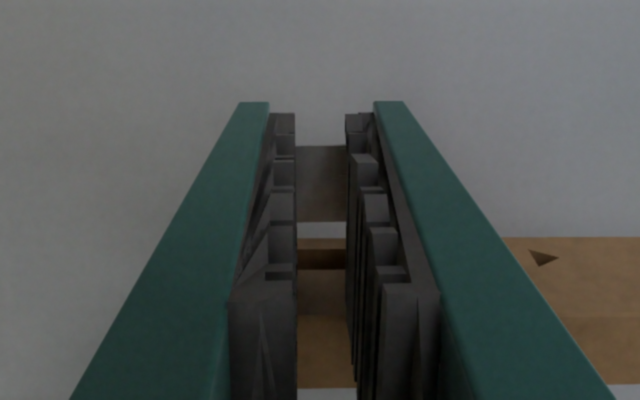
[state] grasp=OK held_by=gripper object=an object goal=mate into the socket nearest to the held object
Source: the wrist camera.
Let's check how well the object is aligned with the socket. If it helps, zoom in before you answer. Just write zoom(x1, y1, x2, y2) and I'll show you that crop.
zoom(200, 100, 410, 310)
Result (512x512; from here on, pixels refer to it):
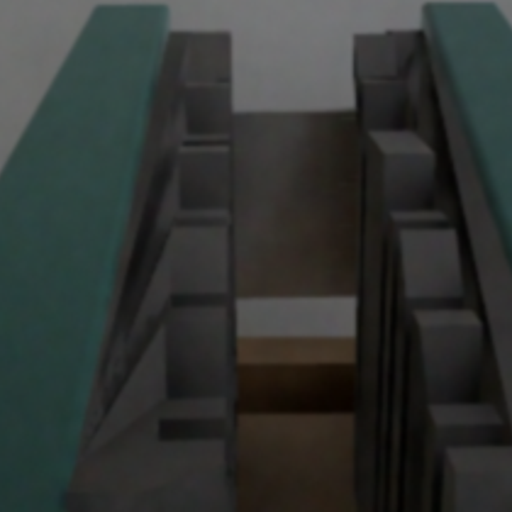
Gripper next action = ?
Tilt the object's back end 9° farther from the camera, pivoting on its leading end. Shift the object 2.3 mm closer to the camera. Then push it straight in.
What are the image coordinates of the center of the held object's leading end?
[287, 273]
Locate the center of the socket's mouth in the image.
[288, 388]
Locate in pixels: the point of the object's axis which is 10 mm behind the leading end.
[288, 140]
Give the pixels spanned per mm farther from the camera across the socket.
8.9
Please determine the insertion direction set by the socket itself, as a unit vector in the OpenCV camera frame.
[-0.01, 0.88, 0.48]
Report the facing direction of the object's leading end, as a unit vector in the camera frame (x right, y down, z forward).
[0.00, 0.79, 0.61]
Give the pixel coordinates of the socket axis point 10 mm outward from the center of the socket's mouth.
[289, 250]
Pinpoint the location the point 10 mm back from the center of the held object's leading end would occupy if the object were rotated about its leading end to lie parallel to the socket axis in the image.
[289, 127]
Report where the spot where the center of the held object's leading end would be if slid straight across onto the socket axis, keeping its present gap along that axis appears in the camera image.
[289, 292]
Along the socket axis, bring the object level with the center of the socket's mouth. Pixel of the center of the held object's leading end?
[286, 368]
